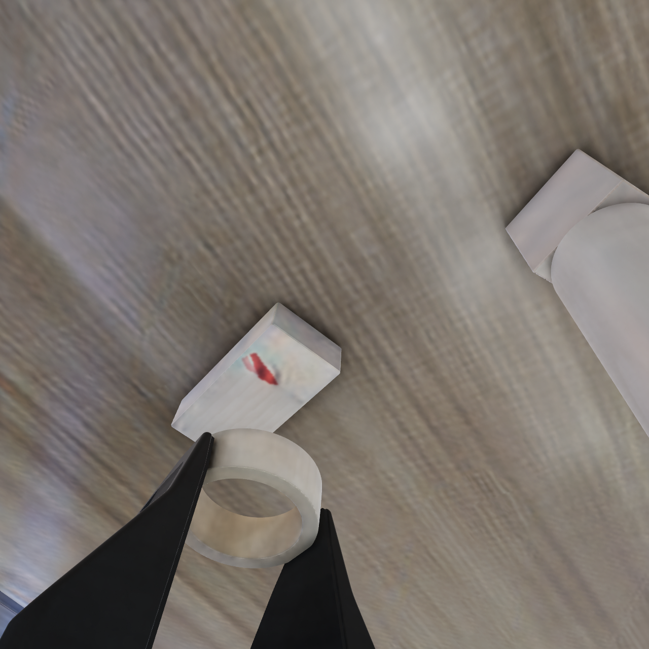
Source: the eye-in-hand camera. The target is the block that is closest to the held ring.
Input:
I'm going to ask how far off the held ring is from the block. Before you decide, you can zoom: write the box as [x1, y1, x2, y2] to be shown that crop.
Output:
[90, 270, 440, 620]
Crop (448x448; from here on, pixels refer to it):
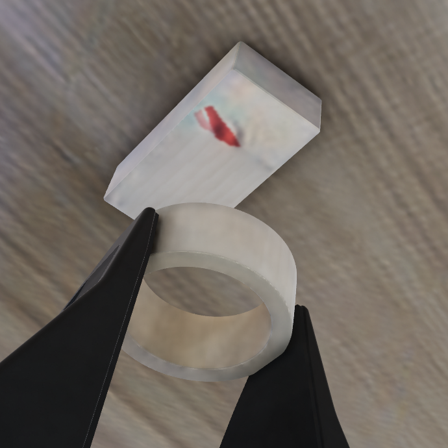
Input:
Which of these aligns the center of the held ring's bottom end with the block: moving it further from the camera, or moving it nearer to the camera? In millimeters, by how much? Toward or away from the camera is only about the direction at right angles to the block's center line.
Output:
nearer, 3 mm
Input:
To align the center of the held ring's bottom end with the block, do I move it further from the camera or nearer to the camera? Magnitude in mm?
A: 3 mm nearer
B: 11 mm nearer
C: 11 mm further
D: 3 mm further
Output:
A
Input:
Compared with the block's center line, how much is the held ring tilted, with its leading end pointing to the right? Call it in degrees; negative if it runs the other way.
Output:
-1
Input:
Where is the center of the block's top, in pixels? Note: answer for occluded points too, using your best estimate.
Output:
[206, 168]
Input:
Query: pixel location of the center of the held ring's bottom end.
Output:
[208, 268]
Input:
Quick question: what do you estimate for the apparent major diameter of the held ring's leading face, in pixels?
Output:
179 px
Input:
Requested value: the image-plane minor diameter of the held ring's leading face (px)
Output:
124 px
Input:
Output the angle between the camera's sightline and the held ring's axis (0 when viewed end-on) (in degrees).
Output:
48°
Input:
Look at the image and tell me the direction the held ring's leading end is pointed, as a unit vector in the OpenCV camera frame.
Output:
[0.06, -0.51, 0.86]
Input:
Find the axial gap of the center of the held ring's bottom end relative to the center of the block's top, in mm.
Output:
31 mm
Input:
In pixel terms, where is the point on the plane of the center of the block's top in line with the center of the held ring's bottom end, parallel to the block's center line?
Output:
[229, 183]
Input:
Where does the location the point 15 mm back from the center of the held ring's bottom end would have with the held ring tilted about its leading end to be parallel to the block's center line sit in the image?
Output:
[194, 321]
